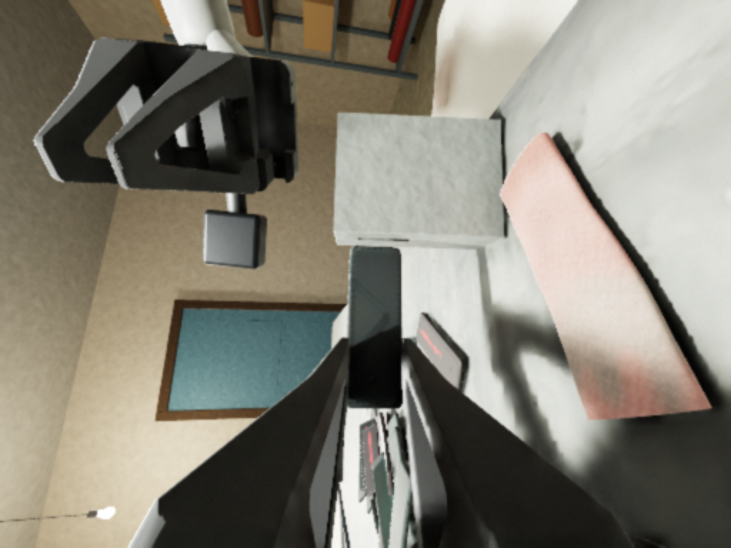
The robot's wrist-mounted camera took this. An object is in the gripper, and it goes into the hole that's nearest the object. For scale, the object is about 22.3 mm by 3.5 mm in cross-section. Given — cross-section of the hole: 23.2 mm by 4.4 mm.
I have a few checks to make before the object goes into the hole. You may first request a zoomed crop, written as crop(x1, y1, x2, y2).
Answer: crop(220, 190, 510, 480)
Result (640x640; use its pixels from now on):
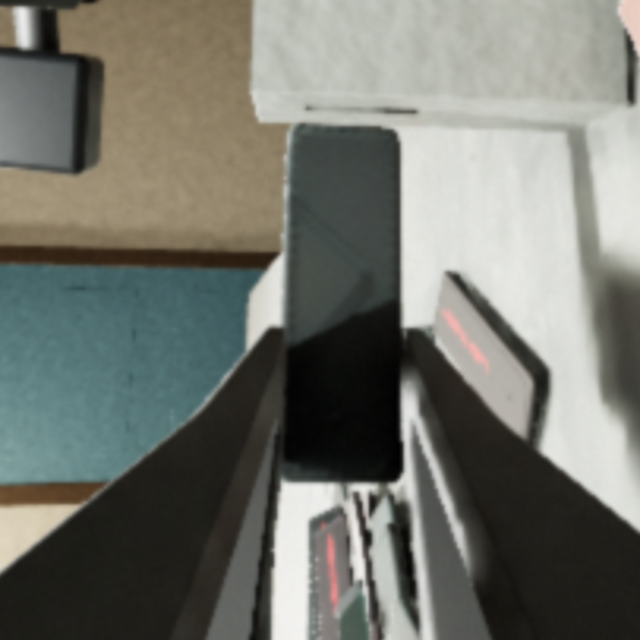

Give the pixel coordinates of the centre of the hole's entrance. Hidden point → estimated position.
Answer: (361, 110)

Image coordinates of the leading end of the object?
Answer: (343, 126)

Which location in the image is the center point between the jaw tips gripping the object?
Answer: (344, 354)

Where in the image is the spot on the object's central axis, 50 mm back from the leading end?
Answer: (340, 389)

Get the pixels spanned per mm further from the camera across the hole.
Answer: 1.1

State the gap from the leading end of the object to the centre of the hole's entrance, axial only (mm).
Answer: 4.2 mm

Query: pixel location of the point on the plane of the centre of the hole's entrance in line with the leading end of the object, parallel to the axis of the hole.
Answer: (344, 106)

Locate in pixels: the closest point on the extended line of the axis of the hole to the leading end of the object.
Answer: (361, 130)

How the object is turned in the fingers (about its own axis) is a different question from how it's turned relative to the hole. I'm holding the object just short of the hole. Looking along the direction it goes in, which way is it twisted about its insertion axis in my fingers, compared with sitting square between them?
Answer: Clockwise

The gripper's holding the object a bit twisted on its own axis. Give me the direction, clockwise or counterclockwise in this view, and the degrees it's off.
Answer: Clockwise, 6°

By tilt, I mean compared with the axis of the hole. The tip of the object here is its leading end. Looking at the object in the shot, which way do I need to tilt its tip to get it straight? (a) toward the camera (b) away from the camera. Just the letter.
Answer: a

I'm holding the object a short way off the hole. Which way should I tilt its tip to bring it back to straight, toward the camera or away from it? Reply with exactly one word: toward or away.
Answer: toward

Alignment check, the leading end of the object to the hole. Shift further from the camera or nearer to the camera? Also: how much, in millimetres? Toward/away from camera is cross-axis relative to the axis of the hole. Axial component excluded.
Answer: Hard to tell from this view: probably between 7.0 mm nearer and 6.0 mm further. I'd look again from closer, or from another side.
